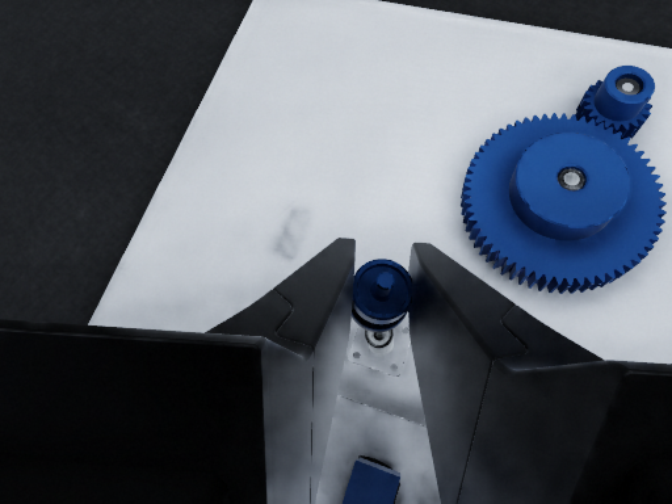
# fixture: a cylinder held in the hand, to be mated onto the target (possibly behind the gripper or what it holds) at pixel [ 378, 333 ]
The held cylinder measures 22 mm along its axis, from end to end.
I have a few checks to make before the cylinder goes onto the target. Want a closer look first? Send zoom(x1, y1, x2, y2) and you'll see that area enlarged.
zoom(320, 230, 460, 370)
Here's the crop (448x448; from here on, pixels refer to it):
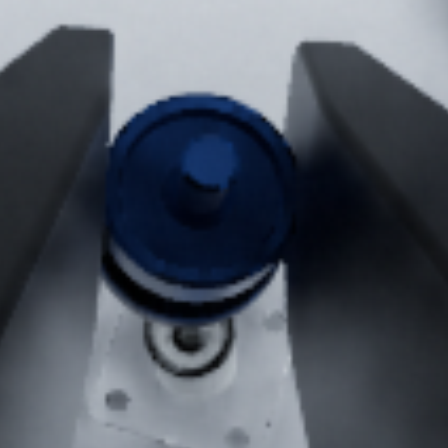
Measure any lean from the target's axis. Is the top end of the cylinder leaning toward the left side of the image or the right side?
Right side
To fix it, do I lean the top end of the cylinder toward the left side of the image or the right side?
Left side
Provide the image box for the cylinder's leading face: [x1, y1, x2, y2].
[88, 139, 281, 328]
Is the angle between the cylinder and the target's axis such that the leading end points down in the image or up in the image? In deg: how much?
up, 3 degrees
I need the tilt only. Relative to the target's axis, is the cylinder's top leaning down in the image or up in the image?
down
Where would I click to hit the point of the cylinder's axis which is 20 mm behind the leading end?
x=207, y=169
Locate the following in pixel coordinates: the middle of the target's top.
x=189, y=330
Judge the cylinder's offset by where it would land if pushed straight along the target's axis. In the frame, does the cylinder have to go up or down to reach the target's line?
It has to go down in the frame.
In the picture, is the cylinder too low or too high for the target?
It's too high in the picture.
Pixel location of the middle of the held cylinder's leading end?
x=185, y=232
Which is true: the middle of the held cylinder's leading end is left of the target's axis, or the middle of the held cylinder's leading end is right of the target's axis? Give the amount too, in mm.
right, 1 mm
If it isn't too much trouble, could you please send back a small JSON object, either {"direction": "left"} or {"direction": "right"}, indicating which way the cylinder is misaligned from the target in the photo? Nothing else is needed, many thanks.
{"direction": "right"}
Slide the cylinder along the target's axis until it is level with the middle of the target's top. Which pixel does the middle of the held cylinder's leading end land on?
x=199, y=313
